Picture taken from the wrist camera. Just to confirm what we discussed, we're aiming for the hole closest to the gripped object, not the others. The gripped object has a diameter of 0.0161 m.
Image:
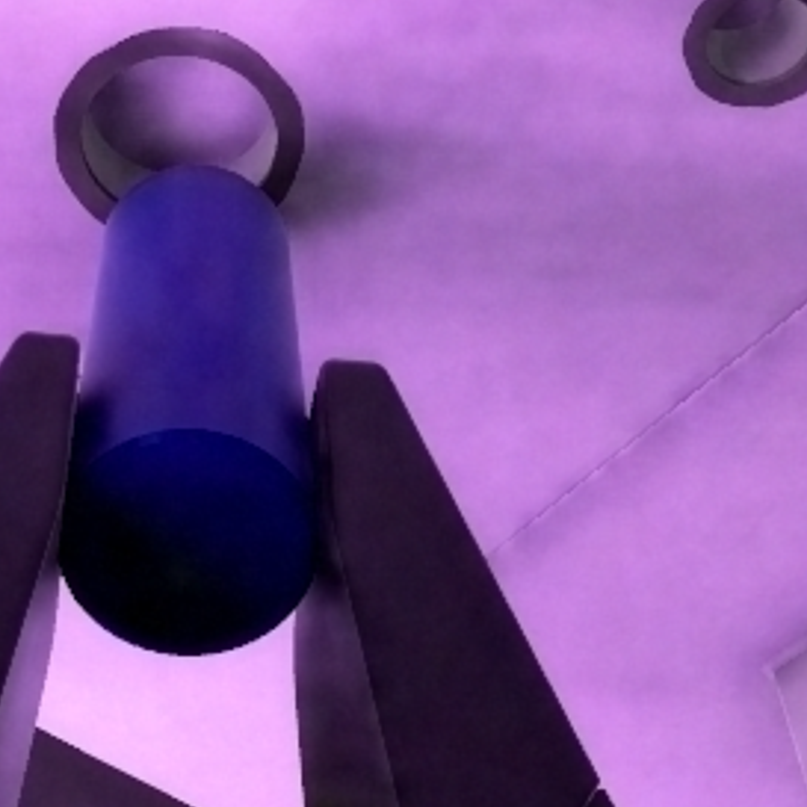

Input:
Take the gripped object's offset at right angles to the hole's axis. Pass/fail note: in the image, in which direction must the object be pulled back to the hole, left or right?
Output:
Left

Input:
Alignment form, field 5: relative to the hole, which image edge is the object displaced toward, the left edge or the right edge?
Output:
Right edge

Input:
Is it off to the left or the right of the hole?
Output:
right

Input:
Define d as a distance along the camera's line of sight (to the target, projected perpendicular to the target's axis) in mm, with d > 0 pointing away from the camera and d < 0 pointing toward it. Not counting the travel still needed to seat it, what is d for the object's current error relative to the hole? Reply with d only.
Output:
6.2

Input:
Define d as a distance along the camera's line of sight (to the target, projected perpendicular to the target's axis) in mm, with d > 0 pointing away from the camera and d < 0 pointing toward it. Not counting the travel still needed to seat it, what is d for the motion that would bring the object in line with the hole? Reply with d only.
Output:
-6.2

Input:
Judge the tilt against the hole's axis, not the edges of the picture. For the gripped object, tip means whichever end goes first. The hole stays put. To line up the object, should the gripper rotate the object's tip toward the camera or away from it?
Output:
Rotate the tip 14° toward the camera.
